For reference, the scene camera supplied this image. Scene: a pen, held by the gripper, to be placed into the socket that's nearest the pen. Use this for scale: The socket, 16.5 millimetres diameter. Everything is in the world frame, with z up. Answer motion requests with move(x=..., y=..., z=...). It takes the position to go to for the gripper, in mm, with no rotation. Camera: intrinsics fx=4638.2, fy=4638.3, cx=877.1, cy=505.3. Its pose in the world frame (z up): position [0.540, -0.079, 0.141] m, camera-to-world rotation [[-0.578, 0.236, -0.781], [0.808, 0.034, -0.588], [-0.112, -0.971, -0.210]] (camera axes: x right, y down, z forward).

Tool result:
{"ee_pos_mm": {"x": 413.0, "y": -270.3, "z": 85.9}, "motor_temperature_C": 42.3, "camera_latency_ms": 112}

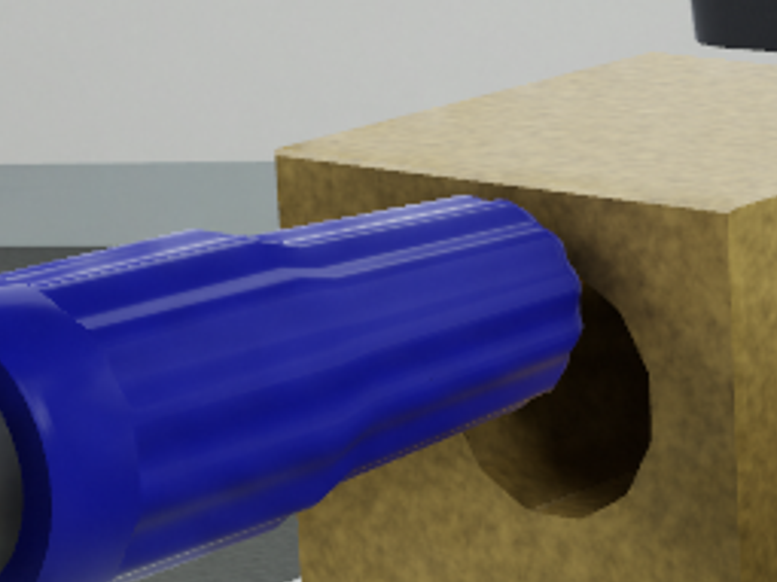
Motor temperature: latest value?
42.3 C
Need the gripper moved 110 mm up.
move(x=413.0, y=-270.3, z=195.9)
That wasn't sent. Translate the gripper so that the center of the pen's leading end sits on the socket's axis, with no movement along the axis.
move(x=413.0, y=-269.0, z=79.6)
